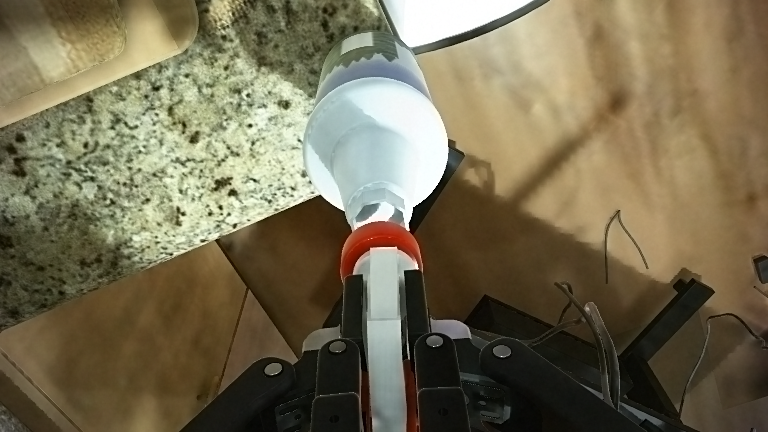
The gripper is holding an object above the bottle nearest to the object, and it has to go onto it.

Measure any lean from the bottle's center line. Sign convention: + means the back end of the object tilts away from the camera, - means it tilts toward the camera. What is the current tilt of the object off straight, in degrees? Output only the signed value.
-8
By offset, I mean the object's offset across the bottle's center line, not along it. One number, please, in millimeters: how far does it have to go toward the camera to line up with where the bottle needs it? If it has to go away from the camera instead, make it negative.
+2 mm
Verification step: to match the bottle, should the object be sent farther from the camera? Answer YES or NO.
NO
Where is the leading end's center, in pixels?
(380, 257)
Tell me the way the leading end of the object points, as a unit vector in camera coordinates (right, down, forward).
[-0.03, -0.35, 0.94]
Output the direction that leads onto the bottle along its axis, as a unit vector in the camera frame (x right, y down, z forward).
[-0.03, -0.47, 0.88]
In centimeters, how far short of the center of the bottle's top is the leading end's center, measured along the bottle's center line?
2.4 cm
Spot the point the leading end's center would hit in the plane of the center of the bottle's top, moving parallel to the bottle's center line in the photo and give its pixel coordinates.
(379, 229)
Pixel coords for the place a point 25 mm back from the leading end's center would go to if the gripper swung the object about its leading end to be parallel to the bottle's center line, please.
(382, 292)
